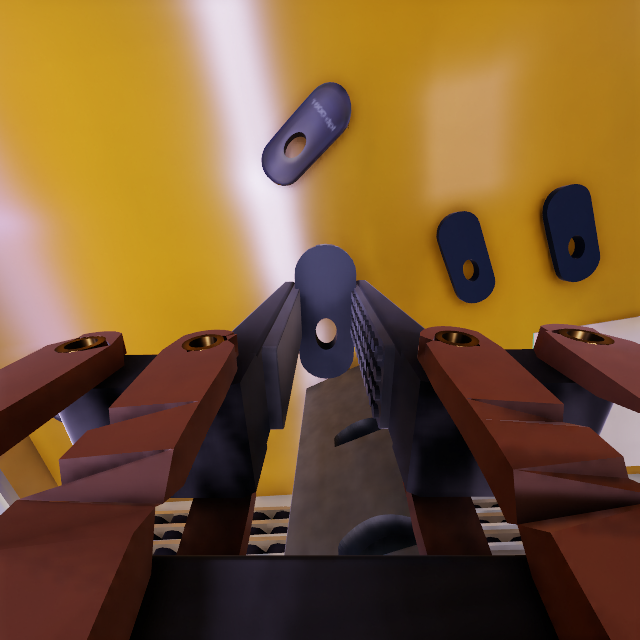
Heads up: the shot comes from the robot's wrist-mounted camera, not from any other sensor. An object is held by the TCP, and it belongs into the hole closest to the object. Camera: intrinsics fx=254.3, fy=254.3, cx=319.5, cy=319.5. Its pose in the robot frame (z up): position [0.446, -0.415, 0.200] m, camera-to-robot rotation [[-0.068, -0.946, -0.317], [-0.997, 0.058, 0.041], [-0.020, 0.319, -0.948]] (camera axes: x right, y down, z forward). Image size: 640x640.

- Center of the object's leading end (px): (326, 375)
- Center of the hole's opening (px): (358, 428)
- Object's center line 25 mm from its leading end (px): (326, 323)
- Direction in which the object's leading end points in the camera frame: [0.02, 0.93, 0.36]
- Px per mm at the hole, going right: 2.0
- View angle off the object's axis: 56.4°
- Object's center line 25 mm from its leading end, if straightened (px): (299, 329)
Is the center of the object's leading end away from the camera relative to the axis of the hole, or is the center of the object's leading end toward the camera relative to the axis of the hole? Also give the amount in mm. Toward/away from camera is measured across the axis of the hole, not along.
2 mm toward
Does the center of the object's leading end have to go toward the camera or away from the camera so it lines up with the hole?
Away
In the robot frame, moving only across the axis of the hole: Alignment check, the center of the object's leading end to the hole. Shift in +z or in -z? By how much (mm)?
2 mm -z
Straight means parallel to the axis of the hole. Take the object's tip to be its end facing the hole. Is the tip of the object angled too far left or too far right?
Too far left
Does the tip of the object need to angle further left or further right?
Further right
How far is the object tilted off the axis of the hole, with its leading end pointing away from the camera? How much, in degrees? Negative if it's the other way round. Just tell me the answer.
10.3
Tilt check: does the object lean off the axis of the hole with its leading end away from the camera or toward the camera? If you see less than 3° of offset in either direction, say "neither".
Away
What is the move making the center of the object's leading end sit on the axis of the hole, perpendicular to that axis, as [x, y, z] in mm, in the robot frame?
[-0.1, 0.3, -2.2]
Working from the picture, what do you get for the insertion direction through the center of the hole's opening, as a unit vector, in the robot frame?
[-0.92, -0.40, 0.00]
